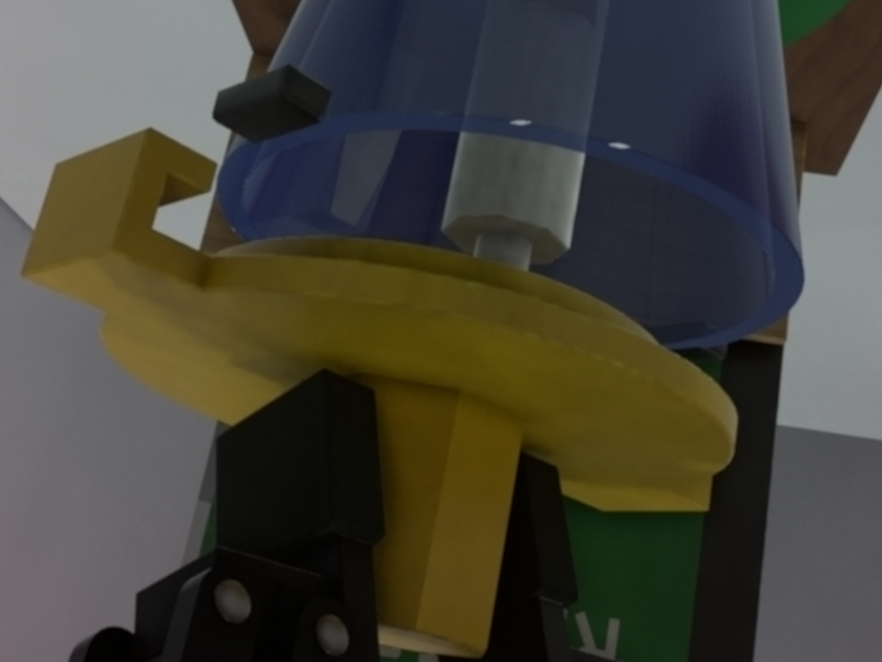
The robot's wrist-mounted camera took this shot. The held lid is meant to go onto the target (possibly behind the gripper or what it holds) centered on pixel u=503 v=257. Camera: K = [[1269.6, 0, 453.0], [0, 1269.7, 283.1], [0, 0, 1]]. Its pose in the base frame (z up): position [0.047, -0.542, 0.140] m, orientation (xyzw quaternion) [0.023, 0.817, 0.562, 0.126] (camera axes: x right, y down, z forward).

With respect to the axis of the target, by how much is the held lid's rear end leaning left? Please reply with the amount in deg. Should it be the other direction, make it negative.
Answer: 0
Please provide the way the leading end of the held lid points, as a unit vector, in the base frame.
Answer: [0.00, 0.01, -1.00]
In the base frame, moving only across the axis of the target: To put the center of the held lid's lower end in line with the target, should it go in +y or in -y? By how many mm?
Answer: 2.6 mm +y
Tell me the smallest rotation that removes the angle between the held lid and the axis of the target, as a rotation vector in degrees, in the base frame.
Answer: [0, 0, 0]
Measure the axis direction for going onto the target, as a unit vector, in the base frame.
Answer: [0.00, 0.00, -1.00]
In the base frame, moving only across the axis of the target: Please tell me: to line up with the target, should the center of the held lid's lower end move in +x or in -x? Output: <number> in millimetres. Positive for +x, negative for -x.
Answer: -6.3
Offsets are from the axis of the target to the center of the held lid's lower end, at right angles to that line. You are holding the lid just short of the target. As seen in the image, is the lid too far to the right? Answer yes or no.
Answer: No
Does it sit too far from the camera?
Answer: No.
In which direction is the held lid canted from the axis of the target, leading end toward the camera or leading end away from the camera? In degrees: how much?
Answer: 0°
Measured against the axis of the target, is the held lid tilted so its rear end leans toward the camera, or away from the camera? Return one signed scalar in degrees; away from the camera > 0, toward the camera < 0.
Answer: 0
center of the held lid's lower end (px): (434, 307)
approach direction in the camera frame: [0.18, -0.92, 0.34]
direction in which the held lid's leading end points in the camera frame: [0.18, -0.92, 0.34]
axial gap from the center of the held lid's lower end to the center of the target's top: 8.0 mm
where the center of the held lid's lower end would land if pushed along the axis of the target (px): (446, 243)
